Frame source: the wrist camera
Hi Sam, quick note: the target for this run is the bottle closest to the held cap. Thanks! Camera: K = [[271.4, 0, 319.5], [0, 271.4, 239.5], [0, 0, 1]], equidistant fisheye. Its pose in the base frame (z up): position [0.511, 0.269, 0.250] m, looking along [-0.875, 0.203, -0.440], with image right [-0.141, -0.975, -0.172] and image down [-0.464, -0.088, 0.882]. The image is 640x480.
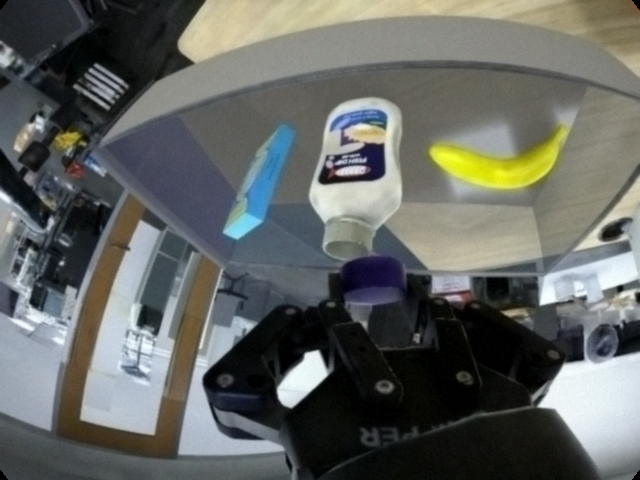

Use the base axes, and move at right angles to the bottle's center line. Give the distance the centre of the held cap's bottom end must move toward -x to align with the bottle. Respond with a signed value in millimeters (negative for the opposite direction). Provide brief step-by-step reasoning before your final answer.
Move to the right ≈ -18.3 mm, along [-0.06, -1.00, 0.00]
Move away from the viewer ≈ 25.6 mm, along [-1.00, 0.06, 0.00]
x: -18.3 × -0.06 + 25.6 × -1.0 = -24.5 mm
Answer: 24.5

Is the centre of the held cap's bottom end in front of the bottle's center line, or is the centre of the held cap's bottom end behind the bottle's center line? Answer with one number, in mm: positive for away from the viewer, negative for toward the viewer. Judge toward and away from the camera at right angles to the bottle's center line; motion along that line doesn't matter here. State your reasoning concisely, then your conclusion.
Leading end at (371, 269), bottle at (346, 251)
Gap along the axis ≈ 22.0 mm
Pushed straight on, it lands at (374, 237)
Its miss has a component of 16.5 px toward the viewer
Scale that way ≈ 0.64 px/mm
Offset = 16.5 / 0.64 = 25.8 mm
Answer: -25.8

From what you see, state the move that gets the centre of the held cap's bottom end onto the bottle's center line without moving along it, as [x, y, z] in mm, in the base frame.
[-24.4, 19.8, 0.0]

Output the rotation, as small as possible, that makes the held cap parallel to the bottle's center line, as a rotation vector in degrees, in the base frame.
[-9, 0, 0]

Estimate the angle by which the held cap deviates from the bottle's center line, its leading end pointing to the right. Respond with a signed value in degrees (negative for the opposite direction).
-9

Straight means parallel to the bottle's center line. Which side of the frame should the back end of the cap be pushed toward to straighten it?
Left

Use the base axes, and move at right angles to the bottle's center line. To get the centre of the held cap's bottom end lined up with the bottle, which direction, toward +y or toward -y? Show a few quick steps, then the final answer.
Move to the right ≈ -18.3 mm, along [-0.06, -1.00, 0.00]
Move away from the viewer ≈ 25.6 mm, along [-1.00, 0.06, 0.00]
y: -18.3 × -1.0 + 25.6 × 0.06 = 19.8 mm
Answer: +y

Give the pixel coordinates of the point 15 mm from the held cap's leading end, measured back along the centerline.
(373, 292)

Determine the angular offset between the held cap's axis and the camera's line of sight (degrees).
69°

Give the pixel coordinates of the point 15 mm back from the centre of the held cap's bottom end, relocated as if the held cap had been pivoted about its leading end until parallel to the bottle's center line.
(369, 292)

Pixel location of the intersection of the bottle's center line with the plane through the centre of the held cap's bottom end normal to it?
(342, 279)

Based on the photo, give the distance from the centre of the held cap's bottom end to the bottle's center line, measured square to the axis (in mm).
31.5 mm
